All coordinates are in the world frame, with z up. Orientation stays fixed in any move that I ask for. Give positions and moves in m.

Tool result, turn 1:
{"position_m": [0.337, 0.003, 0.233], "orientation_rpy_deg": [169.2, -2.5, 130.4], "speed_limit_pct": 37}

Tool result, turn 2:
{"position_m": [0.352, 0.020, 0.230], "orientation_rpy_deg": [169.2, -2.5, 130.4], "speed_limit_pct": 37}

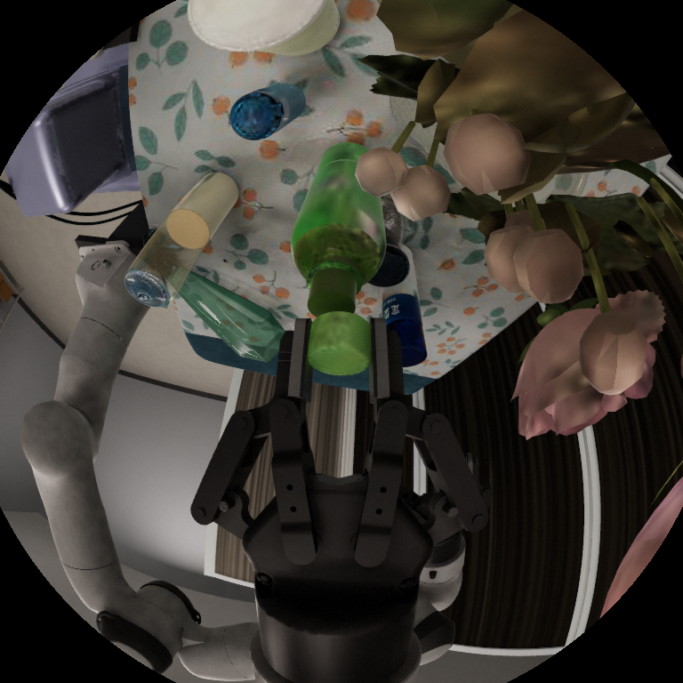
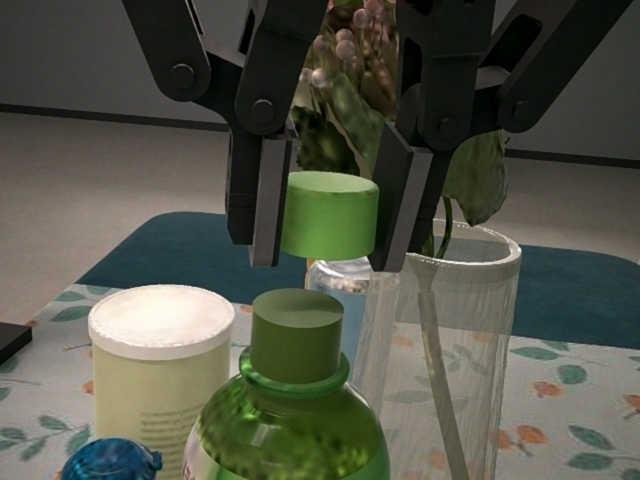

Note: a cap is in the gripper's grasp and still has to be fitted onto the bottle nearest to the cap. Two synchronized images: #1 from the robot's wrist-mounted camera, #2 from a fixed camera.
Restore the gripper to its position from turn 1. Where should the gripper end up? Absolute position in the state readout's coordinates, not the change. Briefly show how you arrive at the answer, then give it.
Now at [0.352, 0.020, 0.230]
Move by [-0.015, -0.017, 0.003]
x: 0.352 - 0.015 = 0.337
y: 0.020 - 0.017 = 0.003
z: 0.230 + 0.003 = 0.233
=> [0.337, 0.003, 0.233]

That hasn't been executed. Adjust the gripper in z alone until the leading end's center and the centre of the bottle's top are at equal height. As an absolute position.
[0.352, 0.020, 0.213]
